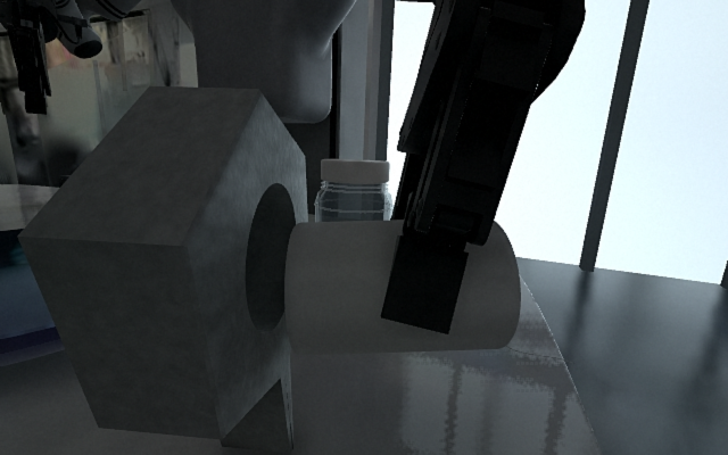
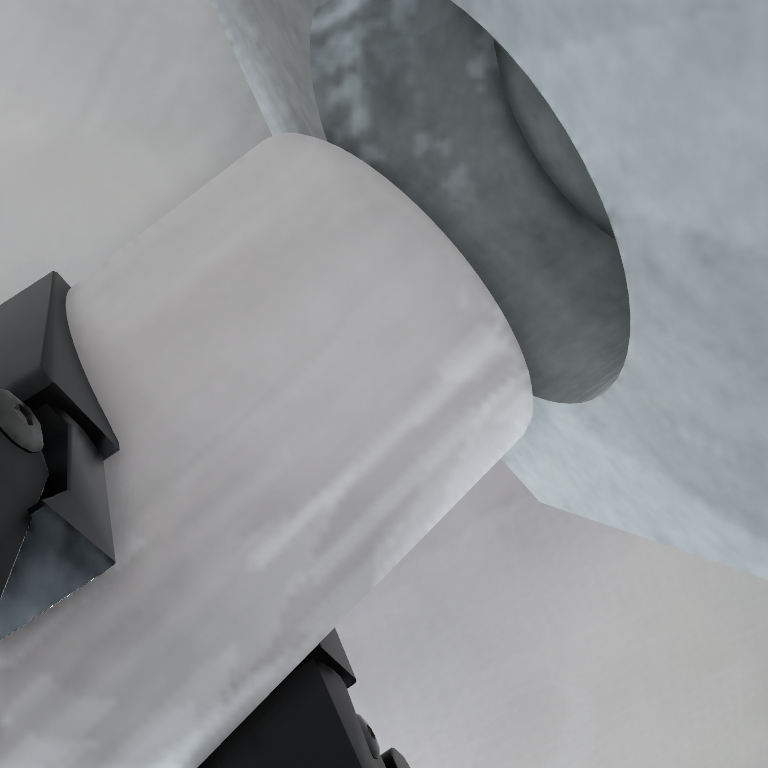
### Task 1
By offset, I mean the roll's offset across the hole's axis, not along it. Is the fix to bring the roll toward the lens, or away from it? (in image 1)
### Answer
Toward the lens, 10 mm.

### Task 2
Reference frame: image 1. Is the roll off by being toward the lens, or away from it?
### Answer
Away from the lens, 10 mm.

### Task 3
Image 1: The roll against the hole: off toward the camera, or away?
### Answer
away

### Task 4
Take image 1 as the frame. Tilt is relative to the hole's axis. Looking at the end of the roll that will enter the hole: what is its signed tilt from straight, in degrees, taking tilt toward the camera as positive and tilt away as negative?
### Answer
4°

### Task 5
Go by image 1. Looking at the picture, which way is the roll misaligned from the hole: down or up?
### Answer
Down

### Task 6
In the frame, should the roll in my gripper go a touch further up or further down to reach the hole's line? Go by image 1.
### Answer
up

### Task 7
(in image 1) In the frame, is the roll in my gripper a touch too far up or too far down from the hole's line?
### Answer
down

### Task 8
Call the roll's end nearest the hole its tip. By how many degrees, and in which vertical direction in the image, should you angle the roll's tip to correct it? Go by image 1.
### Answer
5° up

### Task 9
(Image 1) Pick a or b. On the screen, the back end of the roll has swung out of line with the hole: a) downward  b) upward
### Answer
b

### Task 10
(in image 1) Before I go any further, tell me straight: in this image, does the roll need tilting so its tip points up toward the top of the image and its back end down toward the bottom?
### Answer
Yes
